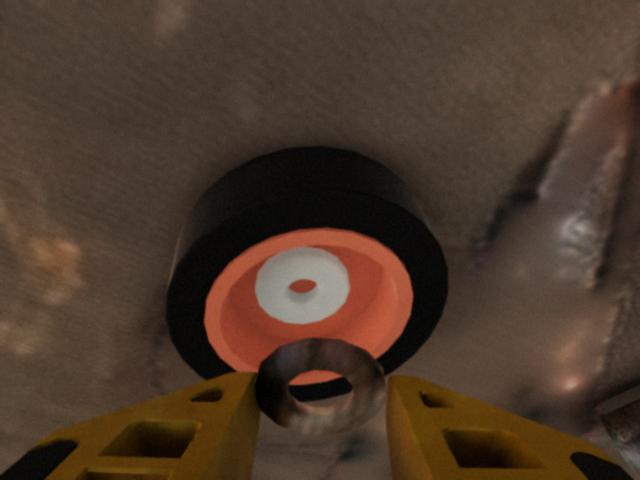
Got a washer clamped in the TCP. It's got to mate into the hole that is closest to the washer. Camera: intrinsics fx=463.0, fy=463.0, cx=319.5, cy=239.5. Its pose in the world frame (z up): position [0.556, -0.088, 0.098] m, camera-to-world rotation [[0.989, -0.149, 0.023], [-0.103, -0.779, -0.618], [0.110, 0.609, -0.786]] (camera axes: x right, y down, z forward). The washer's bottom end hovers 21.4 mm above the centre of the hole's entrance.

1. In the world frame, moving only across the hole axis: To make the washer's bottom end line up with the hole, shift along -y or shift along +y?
-y
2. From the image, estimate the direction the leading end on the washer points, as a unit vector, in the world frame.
[0.12, -0.12, -0.99]
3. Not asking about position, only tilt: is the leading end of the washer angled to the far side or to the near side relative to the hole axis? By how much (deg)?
Far side, 6.7°
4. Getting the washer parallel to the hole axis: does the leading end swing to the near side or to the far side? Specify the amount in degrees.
Near side, 6.7°
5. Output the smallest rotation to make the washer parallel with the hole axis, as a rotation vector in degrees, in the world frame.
[7, 7, 0]
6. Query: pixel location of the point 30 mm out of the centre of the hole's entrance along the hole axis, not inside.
[323, 435]
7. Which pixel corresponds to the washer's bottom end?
[320, 385]
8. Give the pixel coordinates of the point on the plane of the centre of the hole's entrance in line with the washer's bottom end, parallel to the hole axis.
[310, 308]
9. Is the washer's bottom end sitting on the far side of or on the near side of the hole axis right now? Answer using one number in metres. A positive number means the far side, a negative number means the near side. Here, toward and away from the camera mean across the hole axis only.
-0.003
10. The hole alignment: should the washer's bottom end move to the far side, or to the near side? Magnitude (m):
Far side, 0.003 m
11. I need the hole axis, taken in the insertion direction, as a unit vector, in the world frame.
[0.00, 0.00, -1.00]
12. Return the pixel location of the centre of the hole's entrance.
[309, 318]
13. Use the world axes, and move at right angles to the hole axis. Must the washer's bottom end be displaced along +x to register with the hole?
No
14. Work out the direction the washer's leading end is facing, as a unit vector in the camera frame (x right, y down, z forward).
[0.02, -0.53, 0.85]
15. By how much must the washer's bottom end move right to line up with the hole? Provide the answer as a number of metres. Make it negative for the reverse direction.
-0.001
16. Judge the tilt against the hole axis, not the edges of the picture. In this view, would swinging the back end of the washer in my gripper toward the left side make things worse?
Yes
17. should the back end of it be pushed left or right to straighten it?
right
